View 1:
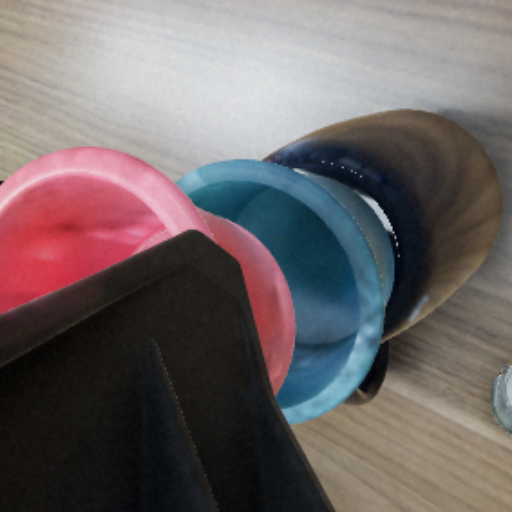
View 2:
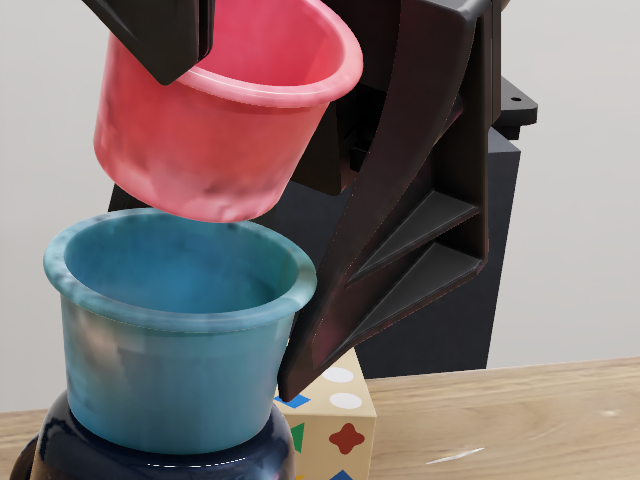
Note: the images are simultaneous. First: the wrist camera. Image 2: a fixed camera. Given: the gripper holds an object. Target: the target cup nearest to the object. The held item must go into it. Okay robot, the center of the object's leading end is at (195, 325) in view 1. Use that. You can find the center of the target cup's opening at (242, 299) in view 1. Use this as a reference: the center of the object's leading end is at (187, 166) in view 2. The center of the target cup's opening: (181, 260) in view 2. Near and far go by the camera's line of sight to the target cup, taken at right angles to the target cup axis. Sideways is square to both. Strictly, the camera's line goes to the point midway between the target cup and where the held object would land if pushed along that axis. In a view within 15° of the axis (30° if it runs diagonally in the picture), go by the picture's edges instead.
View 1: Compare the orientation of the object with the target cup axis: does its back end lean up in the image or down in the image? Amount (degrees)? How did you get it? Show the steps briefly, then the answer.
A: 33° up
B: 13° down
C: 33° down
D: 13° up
Leading end at (195, 325)
10 mm back along its center line: (172, 326)
If it were straight, that would be at (173, 337)
The difference has a component of 10.1 px up in the image
At about 4.36 px/mm, that's 10.1 / 4.36 = 2.3 mm
Its back end leans asin(2.3 / 10) = 13° that way, so its leading end points down in the image
Final answer: D
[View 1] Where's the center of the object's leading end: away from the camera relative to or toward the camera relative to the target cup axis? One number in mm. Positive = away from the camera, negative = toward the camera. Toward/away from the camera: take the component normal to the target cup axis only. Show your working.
View 1: leading end at (195, 325), target cup at (242, 299)
View 2: leading end at (187, 166), target cup at (181, 260)
Let g be the gap along the axis, d the offset away from view 1's camera, and s the offset downward in view 1
s ≈ -0.2 mm
In view 1 it looks 12.8 mm out along the axis: 0.52 g + 0.86 d = 12.8
In view 2 it looks 25.6 mm out along the axis: 0.91 g + 0.4 d + 0.13 s = 25.6
Solving: g = 29.4 mm, d = -2.9 mm
Final answer: -2.9
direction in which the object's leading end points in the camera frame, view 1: [0.59, 0.00, 0.81]
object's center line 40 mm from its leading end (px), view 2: (228, 41)
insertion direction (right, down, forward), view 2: [-0.11, 0.91, 0.40]
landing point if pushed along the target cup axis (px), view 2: (178, 264)
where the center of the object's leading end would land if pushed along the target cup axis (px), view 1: (249, 294)
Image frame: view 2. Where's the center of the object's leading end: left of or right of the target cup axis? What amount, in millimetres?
left, 0.7 mm
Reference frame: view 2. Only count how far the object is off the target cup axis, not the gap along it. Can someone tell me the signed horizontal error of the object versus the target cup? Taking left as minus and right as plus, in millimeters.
-0.7 mm
